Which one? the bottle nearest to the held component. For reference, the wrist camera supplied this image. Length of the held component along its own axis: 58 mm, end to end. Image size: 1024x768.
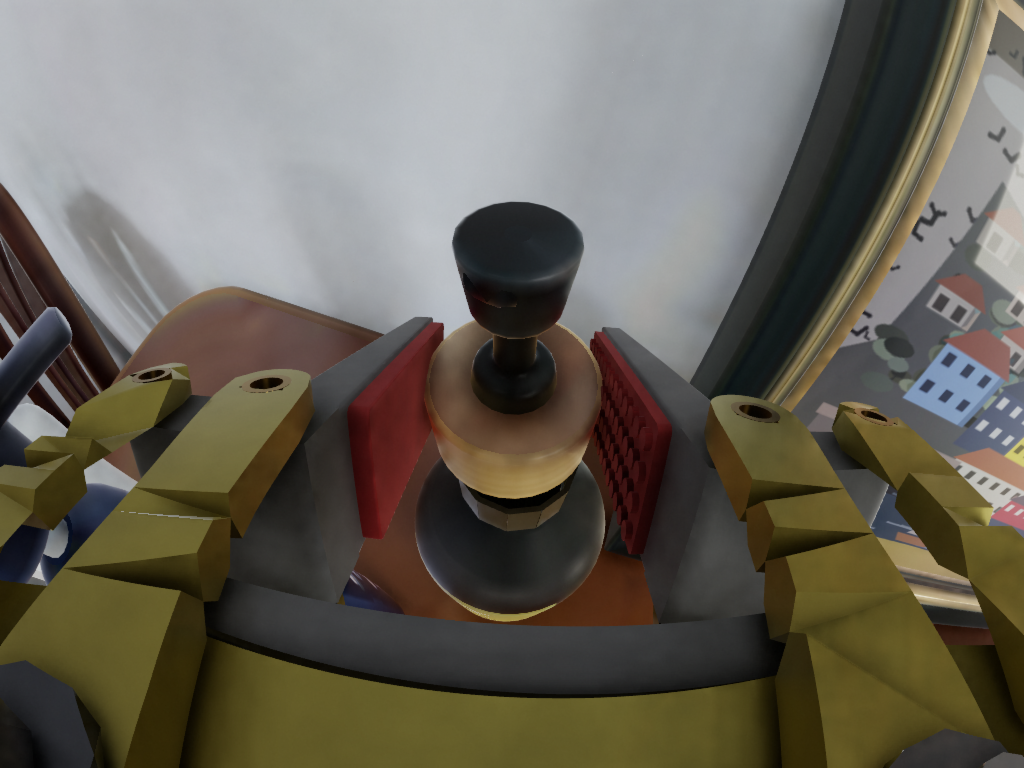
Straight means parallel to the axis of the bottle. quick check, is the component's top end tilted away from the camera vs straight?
yes
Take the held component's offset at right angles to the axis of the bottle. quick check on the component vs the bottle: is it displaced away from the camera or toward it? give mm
away from the camera, 4 mm
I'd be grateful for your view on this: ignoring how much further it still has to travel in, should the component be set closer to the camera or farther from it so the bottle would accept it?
closer
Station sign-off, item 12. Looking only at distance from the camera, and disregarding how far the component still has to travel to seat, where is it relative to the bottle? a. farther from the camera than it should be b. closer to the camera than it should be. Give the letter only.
a
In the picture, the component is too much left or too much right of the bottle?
Too much left
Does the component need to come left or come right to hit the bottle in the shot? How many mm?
Right, 2 mm
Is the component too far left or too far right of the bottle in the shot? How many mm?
Left, 2 mm
